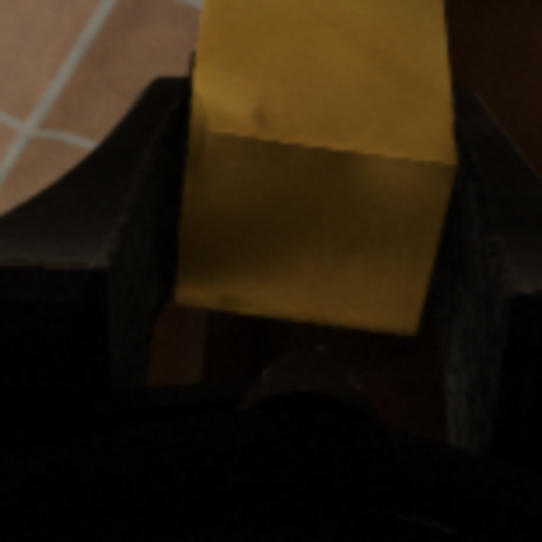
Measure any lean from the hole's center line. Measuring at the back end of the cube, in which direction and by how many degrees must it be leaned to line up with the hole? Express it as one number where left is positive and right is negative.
+24°
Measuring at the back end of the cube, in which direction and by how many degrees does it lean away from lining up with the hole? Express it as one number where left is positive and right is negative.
-24°
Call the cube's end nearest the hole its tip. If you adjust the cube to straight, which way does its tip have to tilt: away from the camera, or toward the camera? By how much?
Toward the camera, 10 degrees
